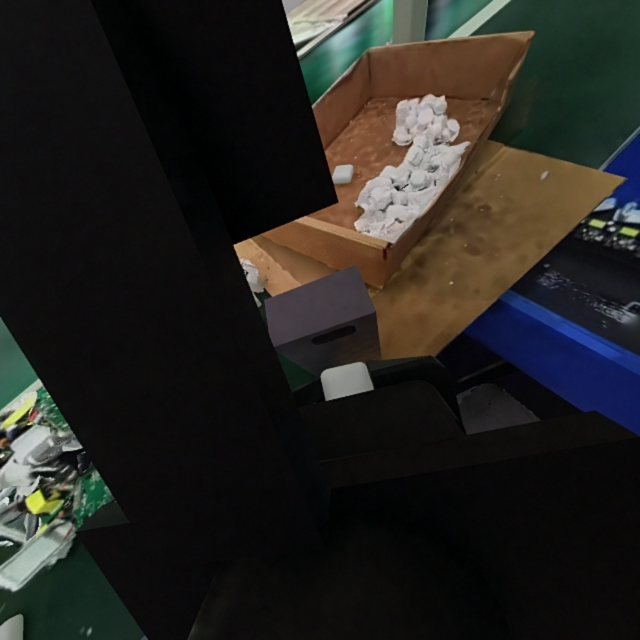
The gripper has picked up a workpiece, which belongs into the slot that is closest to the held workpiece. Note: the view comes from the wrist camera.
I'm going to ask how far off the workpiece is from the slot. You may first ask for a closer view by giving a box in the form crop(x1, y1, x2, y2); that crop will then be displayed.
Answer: crop(280, 290, 400, 410)
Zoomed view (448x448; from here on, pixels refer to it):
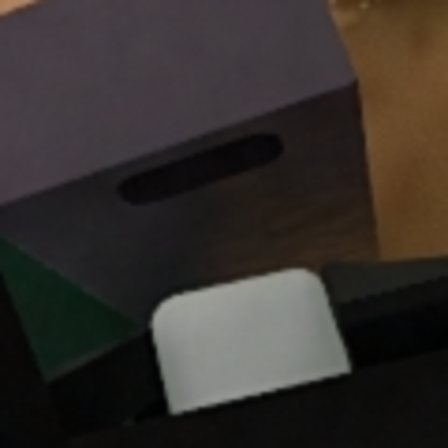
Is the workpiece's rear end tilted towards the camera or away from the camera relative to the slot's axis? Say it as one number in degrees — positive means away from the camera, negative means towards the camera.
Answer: 1
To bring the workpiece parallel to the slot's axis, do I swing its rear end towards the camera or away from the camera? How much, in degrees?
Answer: towards, 1°
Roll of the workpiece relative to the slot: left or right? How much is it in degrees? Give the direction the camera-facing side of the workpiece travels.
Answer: right, 20°
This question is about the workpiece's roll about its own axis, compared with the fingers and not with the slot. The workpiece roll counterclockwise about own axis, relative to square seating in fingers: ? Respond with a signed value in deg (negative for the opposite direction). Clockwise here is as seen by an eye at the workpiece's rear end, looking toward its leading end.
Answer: -21
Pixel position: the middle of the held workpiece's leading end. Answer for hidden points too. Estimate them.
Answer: (230, 286)
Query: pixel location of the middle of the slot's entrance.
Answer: (200, 170)
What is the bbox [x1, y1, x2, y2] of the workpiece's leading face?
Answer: [154, 263, 305, 309]
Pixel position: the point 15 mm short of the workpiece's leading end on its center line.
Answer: (256, 374)
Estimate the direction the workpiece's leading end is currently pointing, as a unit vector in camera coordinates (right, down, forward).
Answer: [-0.24, -0.86, 0.45]
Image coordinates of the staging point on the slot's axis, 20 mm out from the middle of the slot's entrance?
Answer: (230, 274)
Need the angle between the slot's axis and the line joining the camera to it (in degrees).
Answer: 67°
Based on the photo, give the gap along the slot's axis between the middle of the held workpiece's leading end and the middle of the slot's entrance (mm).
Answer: 21.4 mm
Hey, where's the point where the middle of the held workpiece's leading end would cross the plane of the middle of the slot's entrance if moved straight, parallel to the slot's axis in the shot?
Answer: (198, 175)
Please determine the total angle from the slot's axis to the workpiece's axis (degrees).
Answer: 1°
